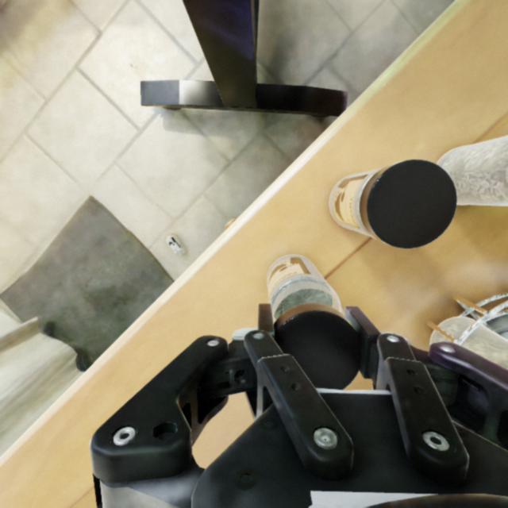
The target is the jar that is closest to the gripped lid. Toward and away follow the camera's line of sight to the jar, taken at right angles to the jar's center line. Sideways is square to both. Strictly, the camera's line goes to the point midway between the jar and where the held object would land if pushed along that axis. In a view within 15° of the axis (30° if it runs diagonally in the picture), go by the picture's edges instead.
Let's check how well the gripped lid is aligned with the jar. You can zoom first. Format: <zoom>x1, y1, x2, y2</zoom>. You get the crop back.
<zoom>220, 250, 410, 440</zoom>
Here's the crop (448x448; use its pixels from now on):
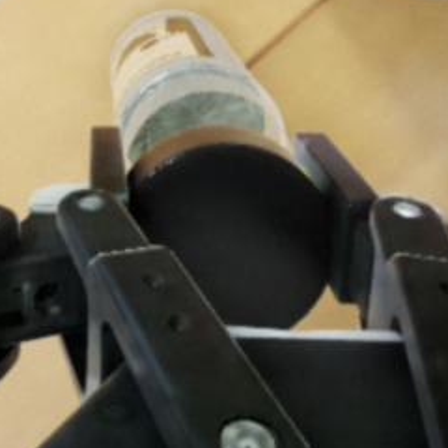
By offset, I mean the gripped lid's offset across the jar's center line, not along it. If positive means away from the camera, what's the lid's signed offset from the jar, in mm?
+5 mm
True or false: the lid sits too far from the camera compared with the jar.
True
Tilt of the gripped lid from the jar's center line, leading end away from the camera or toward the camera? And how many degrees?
Away, 2°
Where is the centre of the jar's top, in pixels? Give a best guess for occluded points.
[200, 149]
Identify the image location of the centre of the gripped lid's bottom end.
[215, 222]
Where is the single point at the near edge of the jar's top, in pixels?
[173, 70]
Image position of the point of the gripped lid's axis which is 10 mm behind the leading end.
[223, 244]
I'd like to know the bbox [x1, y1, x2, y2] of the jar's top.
[114, 65, 286, 228]
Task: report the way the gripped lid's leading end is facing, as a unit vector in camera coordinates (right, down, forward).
[0.03, -0.15, 0.99]
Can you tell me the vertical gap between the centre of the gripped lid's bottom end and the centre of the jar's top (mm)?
26 mm
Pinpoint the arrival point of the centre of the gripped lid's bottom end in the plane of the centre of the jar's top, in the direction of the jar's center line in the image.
[197, 171]
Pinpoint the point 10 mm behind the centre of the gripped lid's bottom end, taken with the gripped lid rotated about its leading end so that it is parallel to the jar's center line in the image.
[223, 246]
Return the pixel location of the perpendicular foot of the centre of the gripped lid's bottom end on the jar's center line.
[218, 196]
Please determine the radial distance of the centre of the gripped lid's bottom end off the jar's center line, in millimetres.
6 mm
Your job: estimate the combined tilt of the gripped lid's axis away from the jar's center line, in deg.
2°
